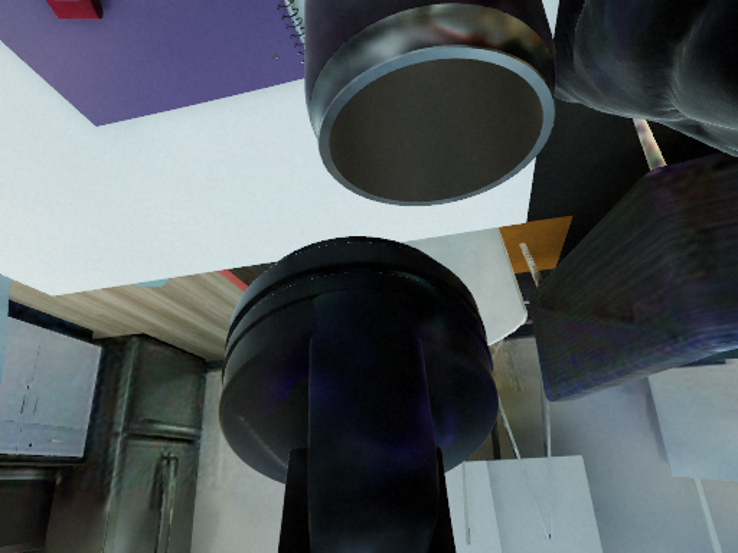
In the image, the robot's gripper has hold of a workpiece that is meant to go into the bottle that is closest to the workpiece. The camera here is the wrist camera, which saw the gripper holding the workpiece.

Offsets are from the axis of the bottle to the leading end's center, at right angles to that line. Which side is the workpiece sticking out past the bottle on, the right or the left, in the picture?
left
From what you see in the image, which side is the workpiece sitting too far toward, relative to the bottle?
The left
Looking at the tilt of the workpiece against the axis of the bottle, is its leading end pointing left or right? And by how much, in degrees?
3 degrees left
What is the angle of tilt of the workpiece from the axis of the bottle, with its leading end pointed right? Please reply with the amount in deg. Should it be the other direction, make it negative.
-3
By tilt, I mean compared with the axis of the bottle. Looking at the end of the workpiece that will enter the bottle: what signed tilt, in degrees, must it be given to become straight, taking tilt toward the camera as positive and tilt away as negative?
27°
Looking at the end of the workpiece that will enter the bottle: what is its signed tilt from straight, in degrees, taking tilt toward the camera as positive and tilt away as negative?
-27°
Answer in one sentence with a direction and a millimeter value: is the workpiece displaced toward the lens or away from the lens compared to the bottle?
It is displaced 17 mm away from the lens.
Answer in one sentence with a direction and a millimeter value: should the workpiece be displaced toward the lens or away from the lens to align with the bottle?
It should be displaced 17 mm toward the lens.
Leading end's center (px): [356, 324]
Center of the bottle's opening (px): [434, 144]
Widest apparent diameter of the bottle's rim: 217 px
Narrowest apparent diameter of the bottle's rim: 139 px
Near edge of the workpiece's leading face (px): [337, 237]
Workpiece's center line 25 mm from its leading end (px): [358, 387]
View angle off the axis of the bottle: 52 degrees
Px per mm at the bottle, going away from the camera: 1.9
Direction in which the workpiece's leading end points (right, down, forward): [-0.05, -0.63, 0.77]
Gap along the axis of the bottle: 55 mm
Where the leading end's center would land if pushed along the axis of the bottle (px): [349, 182]
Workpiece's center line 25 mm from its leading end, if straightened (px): [359, 403]
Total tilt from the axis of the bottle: 27 degrees
